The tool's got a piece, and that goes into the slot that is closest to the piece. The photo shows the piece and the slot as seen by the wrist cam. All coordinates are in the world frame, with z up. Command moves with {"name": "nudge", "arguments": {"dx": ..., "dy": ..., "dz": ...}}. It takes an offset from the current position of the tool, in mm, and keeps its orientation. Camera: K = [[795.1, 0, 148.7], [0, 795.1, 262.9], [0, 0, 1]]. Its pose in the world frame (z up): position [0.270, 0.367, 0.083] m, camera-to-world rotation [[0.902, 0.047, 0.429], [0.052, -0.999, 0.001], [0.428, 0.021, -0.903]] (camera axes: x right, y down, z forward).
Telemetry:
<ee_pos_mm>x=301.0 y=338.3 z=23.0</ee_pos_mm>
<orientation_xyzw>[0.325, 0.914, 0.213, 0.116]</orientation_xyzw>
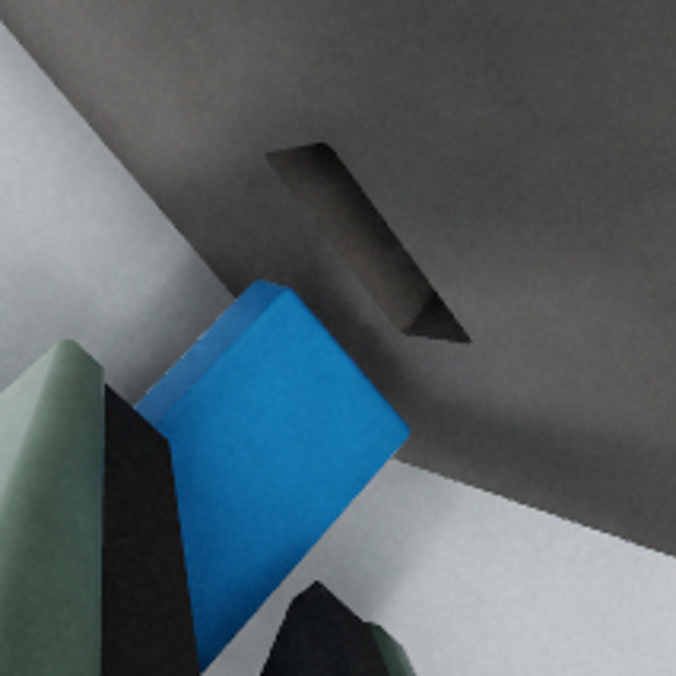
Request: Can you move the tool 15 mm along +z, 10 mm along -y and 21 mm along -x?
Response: {"name": "nudge", "arguments": {"dx": -21.0, "dy": -10.0, "dz": 15.0}}
